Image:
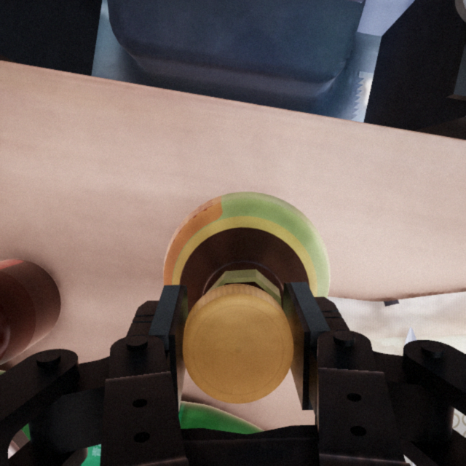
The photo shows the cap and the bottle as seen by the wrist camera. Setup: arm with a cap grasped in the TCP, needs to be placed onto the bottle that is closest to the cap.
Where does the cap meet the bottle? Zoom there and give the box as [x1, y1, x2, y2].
[140, 230, 310, 400]
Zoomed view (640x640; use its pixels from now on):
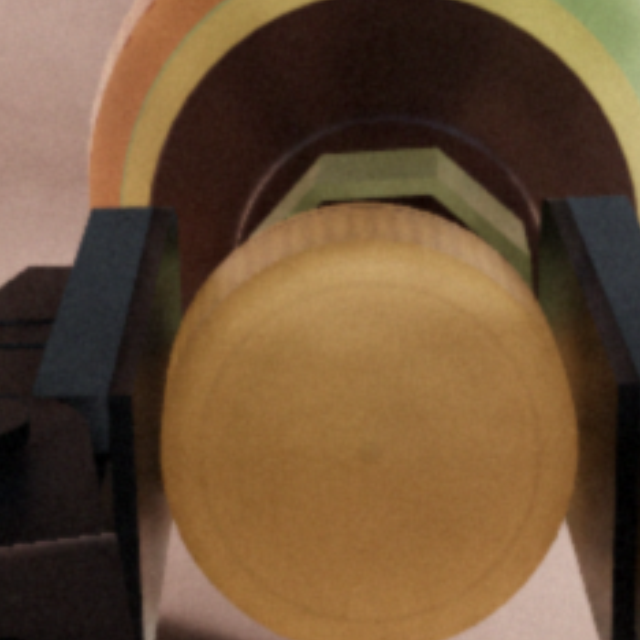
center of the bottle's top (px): (386, 326)
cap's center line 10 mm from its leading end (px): (368, 429)
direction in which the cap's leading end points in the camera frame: [-0.02, -0.04, 1.00]
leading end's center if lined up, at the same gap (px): (385, 344)
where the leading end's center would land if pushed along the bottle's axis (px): (366, 378)
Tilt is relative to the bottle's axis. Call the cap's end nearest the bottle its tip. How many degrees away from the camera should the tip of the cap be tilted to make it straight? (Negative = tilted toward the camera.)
-5°
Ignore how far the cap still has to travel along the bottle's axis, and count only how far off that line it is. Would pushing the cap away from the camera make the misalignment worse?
Yes
